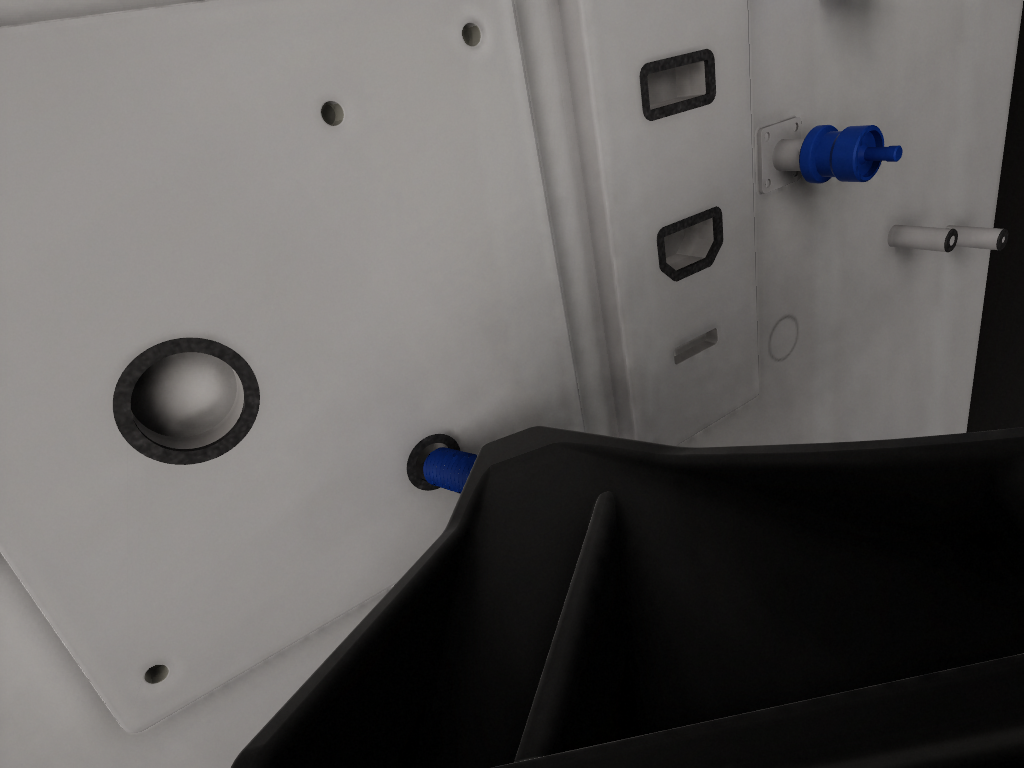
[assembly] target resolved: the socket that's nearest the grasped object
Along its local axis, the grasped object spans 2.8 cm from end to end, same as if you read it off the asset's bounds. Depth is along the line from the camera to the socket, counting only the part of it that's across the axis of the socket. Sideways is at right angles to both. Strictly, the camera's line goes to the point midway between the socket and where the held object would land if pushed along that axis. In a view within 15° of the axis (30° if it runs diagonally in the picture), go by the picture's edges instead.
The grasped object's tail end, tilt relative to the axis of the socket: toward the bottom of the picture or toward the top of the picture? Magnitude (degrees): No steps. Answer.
13° up

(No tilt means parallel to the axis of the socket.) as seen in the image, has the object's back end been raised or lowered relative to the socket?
it's been raised.
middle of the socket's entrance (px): [434, 462]
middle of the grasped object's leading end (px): [439, 466]
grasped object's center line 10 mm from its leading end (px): [467, 473]
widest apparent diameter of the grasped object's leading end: 39 px
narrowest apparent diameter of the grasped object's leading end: 32 px
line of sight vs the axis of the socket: 36°
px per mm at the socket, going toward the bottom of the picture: 4.8
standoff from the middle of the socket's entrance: 2.4 mm
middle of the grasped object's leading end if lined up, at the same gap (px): [439, 466]
